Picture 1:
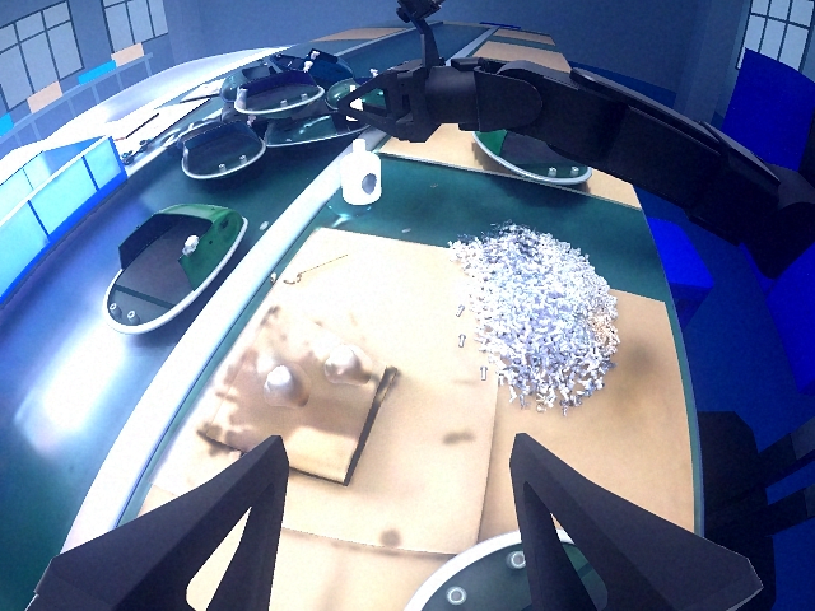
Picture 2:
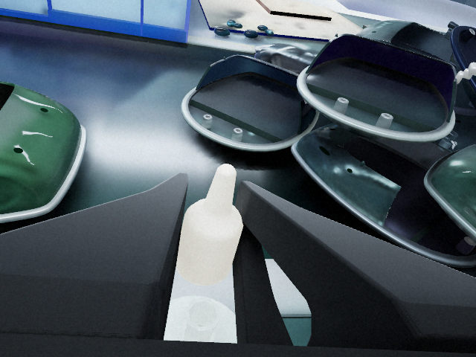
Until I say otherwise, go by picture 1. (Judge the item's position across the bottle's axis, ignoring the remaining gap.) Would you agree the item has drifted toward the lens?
Yes

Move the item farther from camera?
Yes

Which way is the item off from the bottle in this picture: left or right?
left

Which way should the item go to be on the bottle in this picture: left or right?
right

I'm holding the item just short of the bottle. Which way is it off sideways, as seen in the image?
Left.
